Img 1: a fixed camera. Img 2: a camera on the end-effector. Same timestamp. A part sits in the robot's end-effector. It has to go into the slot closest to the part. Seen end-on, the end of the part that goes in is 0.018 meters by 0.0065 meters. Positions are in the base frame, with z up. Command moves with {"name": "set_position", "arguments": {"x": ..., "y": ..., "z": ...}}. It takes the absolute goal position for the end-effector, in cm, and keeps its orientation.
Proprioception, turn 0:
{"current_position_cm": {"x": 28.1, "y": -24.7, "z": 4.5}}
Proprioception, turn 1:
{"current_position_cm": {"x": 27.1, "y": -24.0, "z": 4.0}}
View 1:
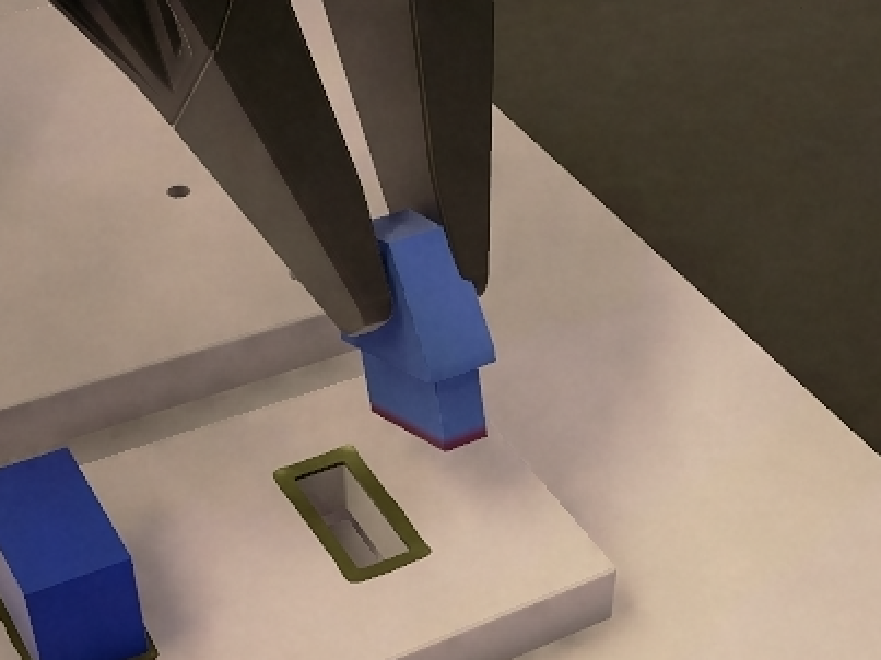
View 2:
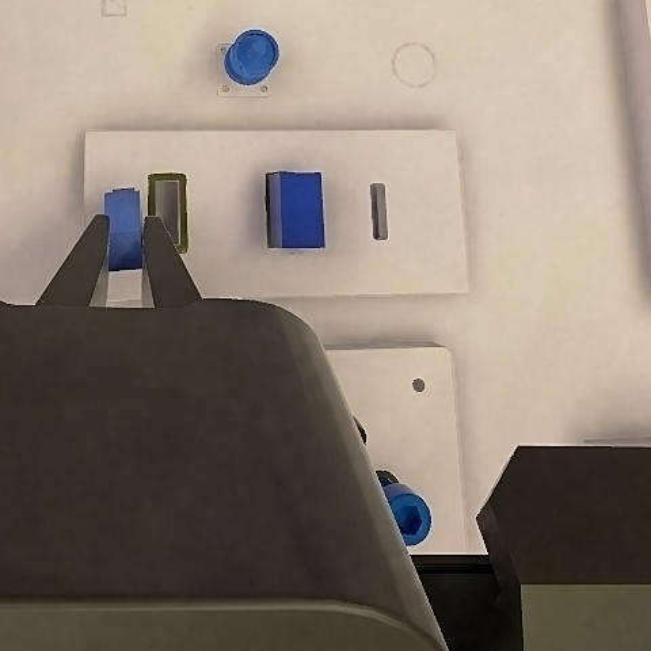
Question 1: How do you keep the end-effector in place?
{"name": "set_position", "arguments": {"x": 27.1, "y": -24.0, "z": 4.0}}

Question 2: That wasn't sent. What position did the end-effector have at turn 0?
{"x": 28.1, "y": -24.7, "z": 4.5}
